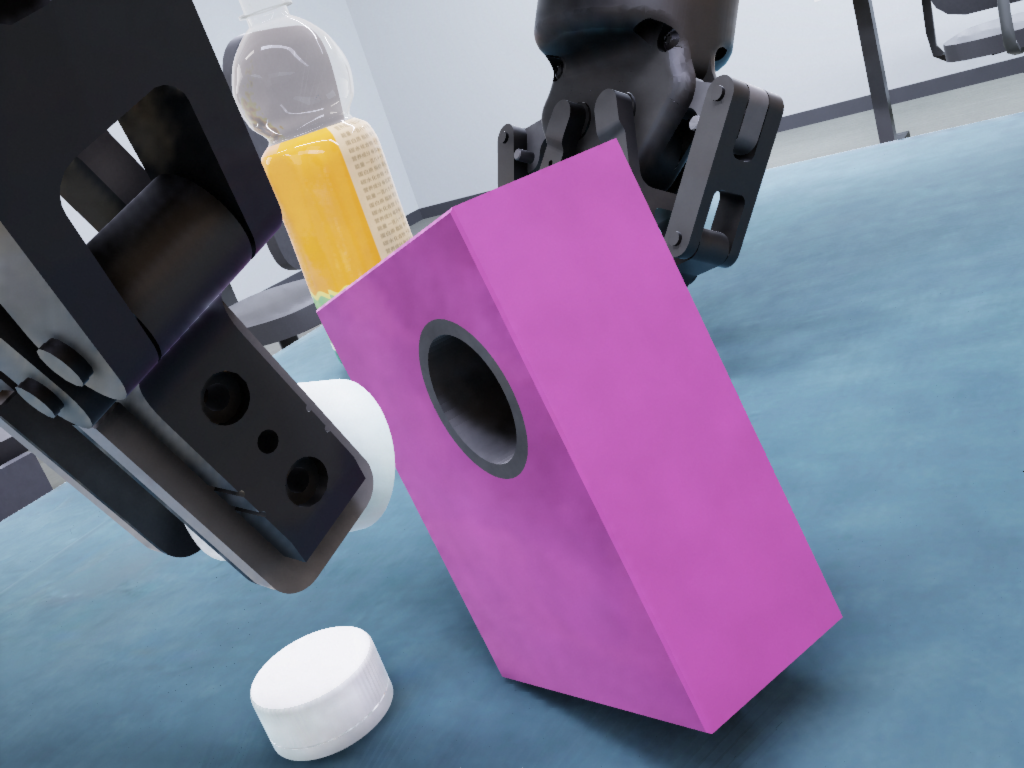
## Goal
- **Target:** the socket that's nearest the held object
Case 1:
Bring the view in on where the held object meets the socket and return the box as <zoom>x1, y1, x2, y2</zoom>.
<zoom>230, 220, 570, 560</zoom>
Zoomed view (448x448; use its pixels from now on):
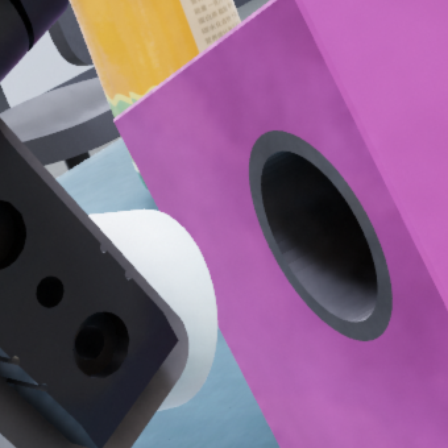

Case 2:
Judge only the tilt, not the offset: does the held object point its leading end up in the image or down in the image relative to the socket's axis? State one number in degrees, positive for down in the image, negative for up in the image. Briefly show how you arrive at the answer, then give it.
Leading end at x=155, y=308
10 mm back along its center line: x=87, y=320
If it were straight, that would be at x=85, y=346
The difference has a component of 22.1 px up in the image
At about 8.29 px/mm, that's 22.1 / 8.29 = 2.7 mm
Its back end leans asin(2.7 / 10) = 16° that way, so its leading end points down in the image
=> 16

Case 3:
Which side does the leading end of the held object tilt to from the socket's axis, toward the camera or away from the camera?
away

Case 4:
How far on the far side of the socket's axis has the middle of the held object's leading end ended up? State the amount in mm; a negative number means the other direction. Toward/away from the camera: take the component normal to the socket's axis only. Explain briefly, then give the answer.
Leading end at x=155, y=308, socket at x=316, y=237
Gap along the axis ≈ 25.4 mm
Pushed straight in, it lands at x=315, y=221
Its miss has a component of 6.5 px toward the camera
Scale that way ≈ 3.22 px/mm
Offset = 6.5 / 3.22 = 2.0 mm
=> -2.0

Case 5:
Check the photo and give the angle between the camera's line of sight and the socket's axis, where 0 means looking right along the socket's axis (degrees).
64°

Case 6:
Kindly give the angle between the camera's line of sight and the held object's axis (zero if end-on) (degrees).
55°
